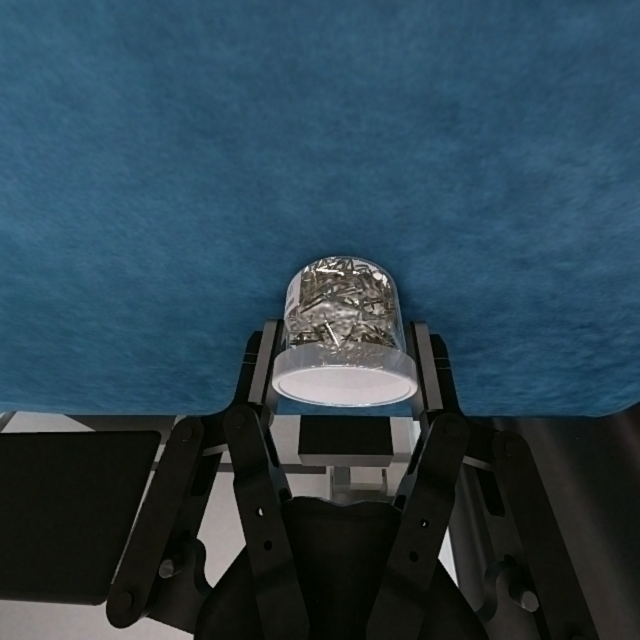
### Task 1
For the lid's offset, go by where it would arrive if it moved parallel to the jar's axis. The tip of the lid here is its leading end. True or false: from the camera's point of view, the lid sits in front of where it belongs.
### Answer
True
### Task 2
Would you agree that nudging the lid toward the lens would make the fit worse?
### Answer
Yes
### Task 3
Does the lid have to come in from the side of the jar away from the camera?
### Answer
No
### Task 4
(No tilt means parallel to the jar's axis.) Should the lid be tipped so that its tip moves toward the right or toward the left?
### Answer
Its tip should move toward the left.
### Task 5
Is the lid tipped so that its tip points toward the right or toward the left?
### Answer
Its tip points toward the right.
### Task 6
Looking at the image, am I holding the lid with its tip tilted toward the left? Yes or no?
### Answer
No
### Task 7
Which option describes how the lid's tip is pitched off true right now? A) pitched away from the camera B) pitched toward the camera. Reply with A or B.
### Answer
B
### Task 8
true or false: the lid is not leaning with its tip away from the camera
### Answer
true
